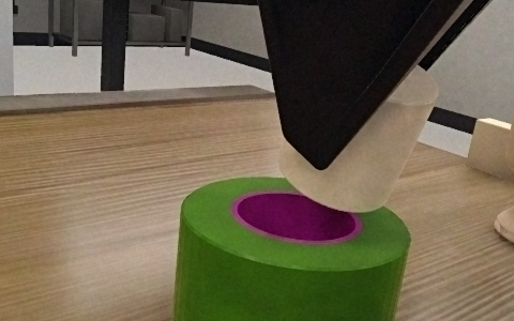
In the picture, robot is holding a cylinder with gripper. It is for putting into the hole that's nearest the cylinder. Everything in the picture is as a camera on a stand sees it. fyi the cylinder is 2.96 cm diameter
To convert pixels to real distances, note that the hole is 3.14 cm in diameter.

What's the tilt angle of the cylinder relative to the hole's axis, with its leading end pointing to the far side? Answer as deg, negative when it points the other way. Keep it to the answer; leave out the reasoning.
+15
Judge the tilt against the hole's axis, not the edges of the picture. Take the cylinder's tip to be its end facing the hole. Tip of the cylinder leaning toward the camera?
No
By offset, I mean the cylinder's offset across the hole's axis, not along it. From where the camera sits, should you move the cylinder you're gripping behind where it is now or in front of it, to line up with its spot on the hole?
Behind
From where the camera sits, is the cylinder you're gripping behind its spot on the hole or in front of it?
In front
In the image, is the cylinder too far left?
No
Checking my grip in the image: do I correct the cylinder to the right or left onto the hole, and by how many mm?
Left, 7.8 mm
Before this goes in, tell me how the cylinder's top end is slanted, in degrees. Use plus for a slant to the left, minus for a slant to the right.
-11°
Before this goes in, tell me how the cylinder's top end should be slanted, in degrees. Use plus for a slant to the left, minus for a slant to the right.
+11°
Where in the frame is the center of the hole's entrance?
(296, 215)
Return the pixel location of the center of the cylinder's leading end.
(333, 175)
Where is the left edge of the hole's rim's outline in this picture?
(237, 205)
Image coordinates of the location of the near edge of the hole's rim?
(291, 238)
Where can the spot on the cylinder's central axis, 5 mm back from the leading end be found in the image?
(340, 159)
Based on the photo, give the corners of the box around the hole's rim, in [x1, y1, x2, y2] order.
[237, 193, 355, 240]
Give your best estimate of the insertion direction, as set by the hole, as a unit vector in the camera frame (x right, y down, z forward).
[-0.12, 0.94, 0.32]
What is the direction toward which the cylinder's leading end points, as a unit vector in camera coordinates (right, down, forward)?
[-0.28, 0.78, 0.56]
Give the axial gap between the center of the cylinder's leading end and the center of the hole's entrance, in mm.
13.1
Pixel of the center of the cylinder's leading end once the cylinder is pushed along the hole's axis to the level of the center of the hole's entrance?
(325, 223)
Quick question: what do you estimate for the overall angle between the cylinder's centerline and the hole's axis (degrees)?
19
